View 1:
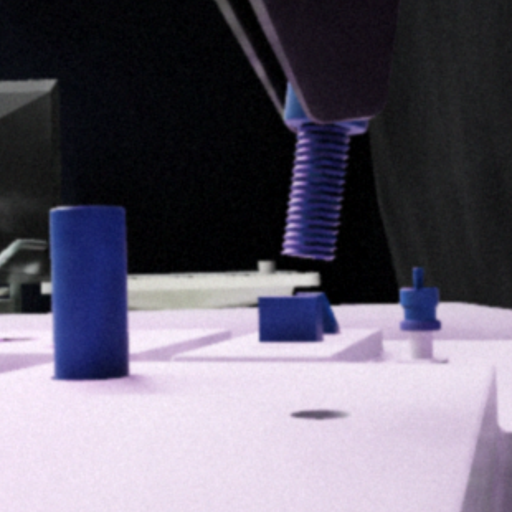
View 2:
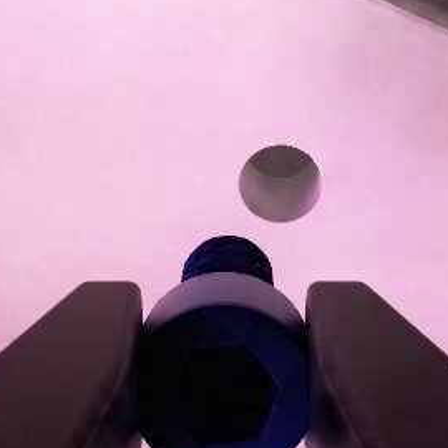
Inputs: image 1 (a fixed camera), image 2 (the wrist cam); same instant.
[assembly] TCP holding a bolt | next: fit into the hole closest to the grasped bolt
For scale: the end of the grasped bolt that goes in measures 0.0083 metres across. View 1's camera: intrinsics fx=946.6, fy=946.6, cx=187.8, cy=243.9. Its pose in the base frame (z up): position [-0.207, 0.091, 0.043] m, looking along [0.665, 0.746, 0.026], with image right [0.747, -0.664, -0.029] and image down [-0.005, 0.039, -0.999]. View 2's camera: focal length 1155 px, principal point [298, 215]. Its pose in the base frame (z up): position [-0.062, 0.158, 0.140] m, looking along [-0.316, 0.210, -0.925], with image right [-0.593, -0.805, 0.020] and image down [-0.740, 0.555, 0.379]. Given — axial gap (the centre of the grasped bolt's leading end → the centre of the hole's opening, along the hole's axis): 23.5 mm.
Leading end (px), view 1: [307, 257]
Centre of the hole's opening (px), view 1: [321, 414]
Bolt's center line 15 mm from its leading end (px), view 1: [320, 161]
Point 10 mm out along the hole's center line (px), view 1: [319, 346]
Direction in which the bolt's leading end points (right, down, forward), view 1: [-0.14, 0.99, -0.02]
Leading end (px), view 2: [227, 277]
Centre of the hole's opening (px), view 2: [281, 184]
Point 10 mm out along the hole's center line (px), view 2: [281, 219]
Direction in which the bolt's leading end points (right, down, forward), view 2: [-0.04, -0.22, 0.97]
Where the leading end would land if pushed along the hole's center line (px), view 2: [235, 186]
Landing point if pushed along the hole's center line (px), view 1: [312, 409]
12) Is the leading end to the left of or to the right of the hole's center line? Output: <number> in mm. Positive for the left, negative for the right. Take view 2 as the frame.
5
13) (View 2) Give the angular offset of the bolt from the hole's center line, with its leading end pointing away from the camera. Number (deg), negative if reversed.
9.6
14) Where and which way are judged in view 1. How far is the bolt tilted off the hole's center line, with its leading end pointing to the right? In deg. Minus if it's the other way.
-9.6
